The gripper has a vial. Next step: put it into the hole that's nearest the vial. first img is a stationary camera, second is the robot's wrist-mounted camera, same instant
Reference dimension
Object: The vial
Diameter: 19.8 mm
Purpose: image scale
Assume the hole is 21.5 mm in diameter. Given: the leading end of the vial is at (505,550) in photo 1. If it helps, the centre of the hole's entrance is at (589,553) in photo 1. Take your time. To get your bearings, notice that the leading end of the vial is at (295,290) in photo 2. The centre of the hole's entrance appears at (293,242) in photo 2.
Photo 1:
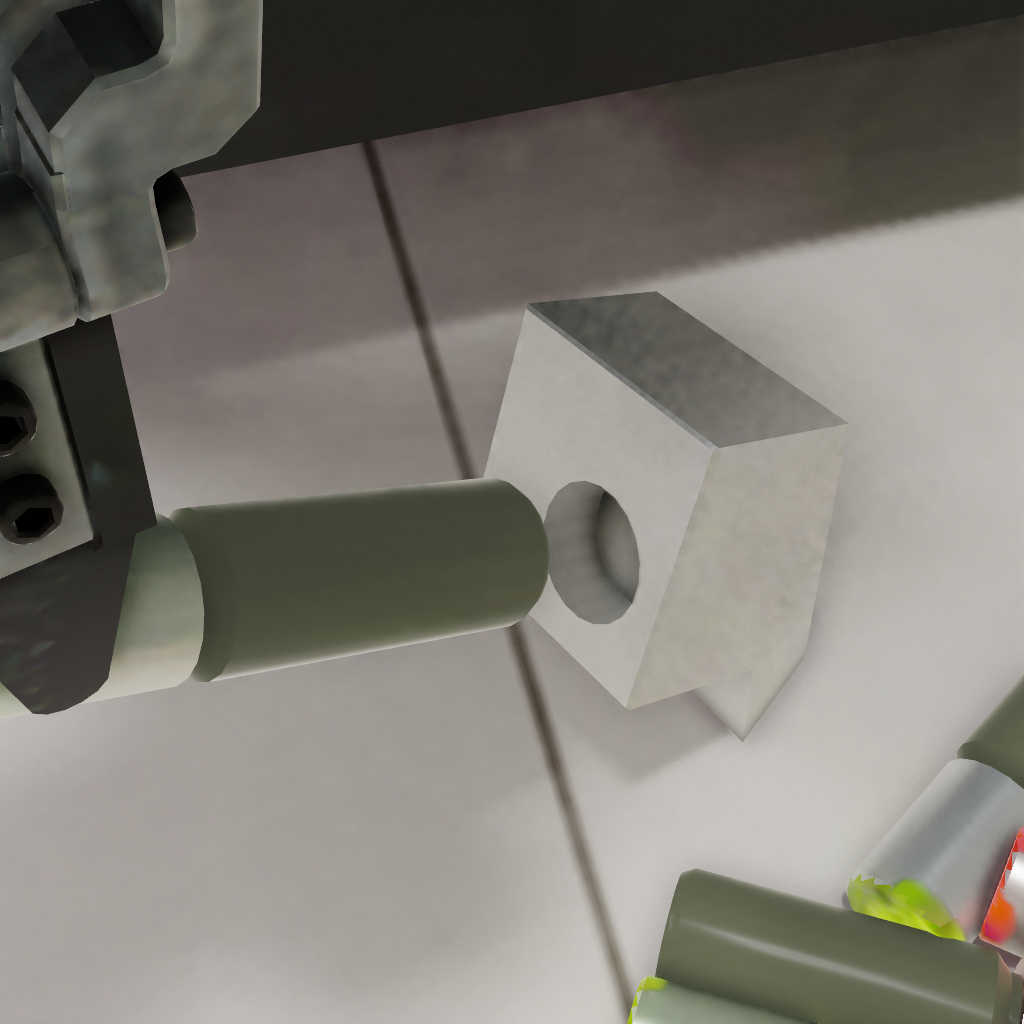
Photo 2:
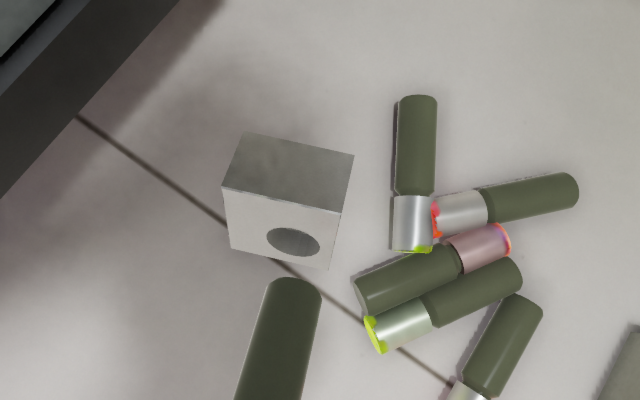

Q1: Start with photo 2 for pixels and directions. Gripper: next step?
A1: Swing the vial's rear end 5° further from the camera, pivoting on its leading end. Move the vial 5.5 mm to the left and 10.0 mm further from the camera. Then slide it straight in.

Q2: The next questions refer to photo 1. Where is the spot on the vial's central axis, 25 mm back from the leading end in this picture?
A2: (351,572)

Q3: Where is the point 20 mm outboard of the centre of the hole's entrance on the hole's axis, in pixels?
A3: (482,577)

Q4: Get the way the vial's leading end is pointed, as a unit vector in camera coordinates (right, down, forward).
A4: [0.75, -0.09, 0.65]

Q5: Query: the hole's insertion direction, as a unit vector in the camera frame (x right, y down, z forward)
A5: [0.78, -0.16, 0.60]

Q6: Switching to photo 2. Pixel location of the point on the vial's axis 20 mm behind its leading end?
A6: (281,344)

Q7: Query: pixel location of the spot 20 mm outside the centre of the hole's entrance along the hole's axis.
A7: (279,288)

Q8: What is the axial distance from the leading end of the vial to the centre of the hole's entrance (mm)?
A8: 23.1 mm

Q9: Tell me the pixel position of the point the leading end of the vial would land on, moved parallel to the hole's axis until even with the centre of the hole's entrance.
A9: (310,234)

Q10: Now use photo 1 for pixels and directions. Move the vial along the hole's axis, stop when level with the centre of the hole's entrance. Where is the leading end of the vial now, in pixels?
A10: (632,522)

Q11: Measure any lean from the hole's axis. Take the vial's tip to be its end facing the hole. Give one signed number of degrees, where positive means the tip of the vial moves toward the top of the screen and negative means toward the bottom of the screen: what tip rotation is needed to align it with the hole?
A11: 3

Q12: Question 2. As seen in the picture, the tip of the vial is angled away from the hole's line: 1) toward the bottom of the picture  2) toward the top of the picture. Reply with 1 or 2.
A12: 1

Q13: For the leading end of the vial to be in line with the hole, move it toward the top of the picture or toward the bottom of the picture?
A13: down

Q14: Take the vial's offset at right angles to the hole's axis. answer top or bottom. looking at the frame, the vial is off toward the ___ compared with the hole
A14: top
